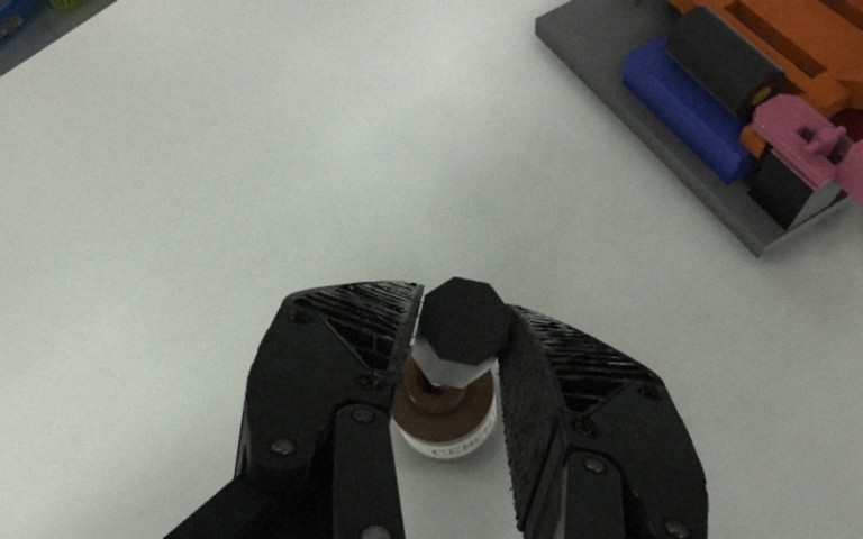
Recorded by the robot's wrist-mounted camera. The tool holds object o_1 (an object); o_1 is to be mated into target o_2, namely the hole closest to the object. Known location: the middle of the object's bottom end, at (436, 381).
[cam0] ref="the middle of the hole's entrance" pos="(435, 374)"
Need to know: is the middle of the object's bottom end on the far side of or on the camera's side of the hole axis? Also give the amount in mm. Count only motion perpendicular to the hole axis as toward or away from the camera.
camera's side, 3 mm

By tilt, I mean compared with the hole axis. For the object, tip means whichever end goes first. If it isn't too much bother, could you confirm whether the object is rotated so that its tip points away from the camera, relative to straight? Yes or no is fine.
Yes

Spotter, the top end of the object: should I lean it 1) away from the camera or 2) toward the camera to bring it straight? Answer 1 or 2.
1

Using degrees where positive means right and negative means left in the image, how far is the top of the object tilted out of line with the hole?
10°

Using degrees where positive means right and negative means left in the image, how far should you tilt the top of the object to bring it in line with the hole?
-10°
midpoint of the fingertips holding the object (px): (461, 311)
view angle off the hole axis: 20°
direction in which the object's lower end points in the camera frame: [-0.10, 0.37, 0.92]
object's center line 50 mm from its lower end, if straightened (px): (417, 323)
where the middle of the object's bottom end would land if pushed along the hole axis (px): (436, 381)
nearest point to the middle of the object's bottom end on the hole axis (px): (434, 374)
